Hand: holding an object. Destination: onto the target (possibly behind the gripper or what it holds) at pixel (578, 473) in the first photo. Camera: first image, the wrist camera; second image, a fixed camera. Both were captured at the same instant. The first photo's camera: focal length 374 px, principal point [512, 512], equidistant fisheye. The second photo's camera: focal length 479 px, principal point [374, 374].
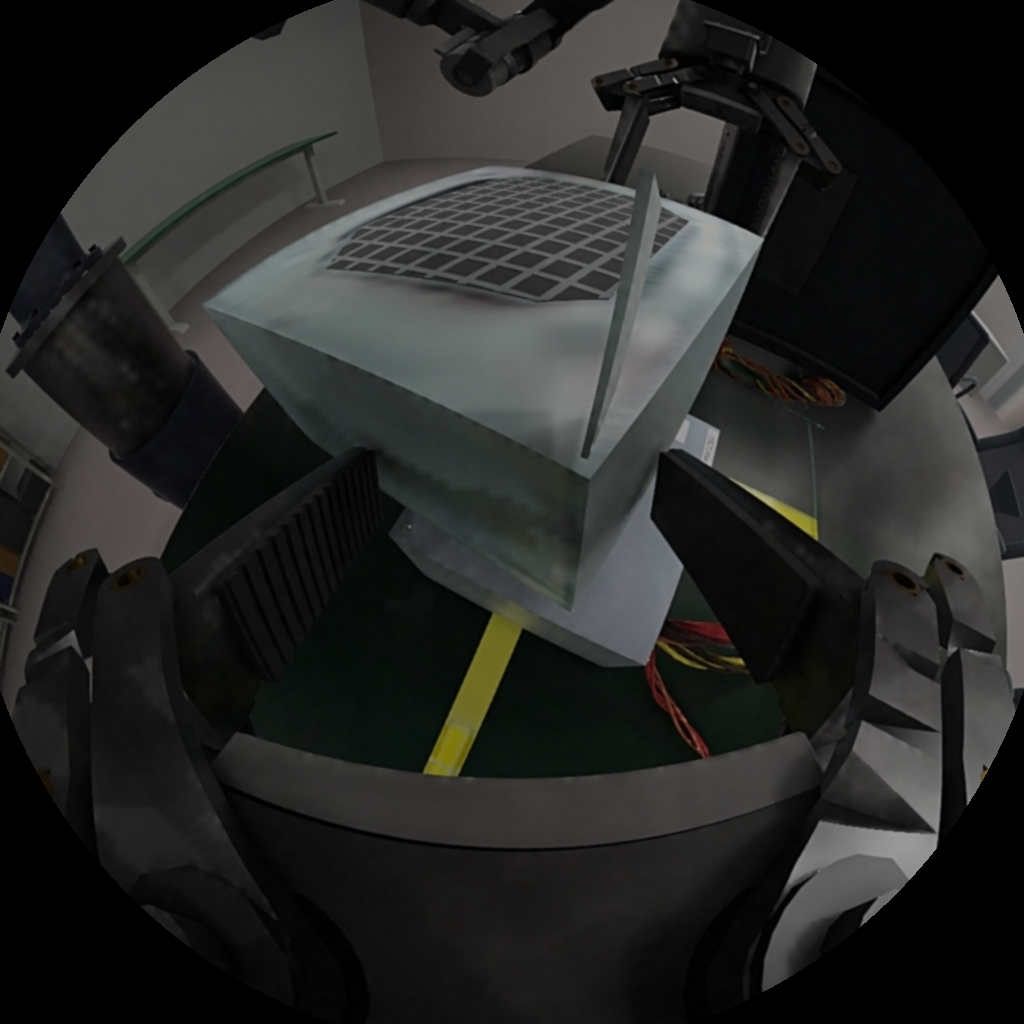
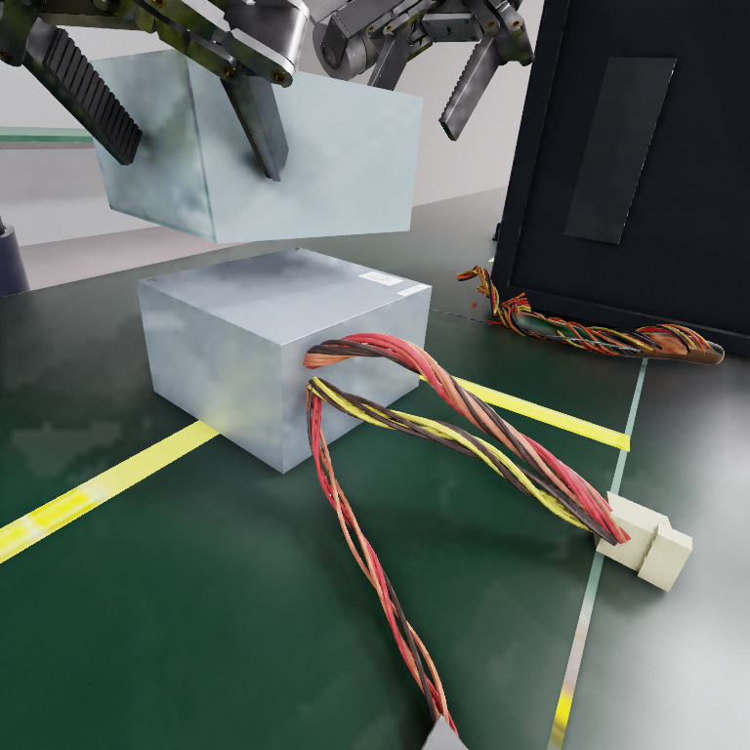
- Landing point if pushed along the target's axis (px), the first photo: [520, 434]
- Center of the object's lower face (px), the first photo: [522, 391]
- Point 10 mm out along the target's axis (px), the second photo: [292, 268]
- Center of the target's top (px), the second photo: [292, 282]
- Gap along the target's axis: 36 mm
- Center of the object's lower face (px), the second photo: [262, 219]
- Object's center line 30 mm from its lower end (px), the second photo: [261, 175]
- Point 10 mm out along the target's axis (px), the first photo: [581, 463]
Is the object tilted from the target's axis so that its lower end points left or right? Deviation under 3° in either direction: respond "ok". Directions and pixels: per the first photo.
ok
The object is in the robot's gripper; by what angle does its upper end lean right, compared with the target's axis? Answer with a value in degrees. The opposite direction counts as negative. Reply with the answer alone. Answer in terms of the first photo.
-1
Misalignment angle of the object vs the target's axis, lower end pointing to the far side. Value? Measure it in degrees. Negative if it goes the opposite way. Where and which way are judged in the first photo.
-4
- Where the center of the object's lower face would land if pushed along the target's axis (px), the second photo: [264, 268]
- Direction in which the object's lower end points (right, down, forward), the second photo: [-0.08, 0.91, 0.41]
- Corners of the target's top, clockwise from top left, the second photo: [134, 279], [298, 246], [433, 285], [280, 345]
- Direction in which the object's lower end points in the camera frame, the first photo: [0.01, 0.46, 0.89]
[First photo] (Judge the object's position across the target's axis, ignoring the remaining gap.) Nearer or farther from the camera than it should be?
farther
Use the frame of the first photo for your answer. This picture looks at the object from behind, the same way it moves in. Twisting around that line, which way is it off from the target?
Clockwise.
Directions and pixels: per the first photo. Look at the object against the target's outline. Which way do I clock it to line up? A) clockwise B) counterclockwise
B
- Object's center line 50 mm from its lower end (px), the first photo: [523, 300]
